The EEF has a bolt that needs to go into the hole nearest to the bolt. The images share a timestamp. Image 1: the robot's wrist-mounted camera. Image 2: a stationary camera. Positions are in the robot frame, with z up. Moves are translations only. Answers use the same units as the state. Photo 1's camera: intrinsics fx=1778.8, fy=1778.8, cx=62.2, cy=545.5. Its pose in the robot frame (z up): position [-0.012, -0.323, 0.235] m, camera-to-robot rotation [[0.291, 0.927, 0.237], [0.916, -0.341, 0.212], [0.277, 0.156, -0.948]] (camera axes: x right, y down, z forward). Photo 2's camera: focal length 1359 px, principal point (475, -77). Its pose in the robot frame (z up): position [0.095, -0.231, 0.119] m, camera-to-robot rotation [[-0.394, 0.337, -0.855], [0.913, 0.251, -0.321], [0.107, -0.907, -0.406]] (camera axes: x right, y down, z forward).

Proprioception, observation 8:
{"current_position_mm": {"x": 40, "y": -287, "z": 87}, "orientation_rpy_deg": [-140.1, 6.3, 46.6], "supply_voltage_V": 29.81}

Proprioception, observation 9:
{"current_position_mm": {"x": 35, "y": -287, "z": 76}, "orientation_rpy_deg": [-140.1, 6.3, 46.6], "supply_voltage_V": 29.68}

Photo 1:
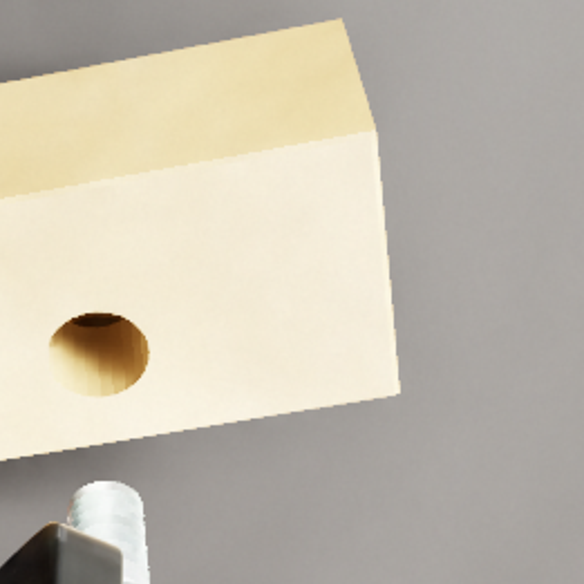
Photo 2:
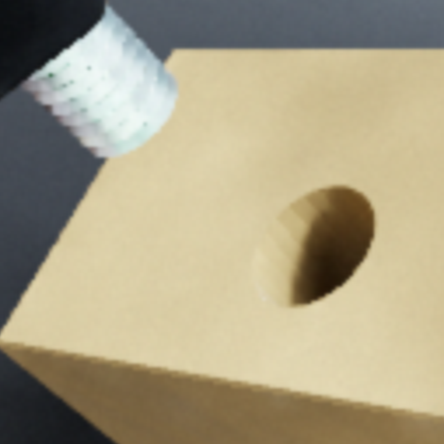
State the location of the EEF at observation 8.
{"x": 40, "y": -287, "z": 87}

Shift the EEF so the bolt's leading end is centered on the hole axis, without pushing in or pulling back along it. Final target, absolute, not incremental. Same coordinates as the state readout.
{"x": 32, "y": -287, "z": 78}
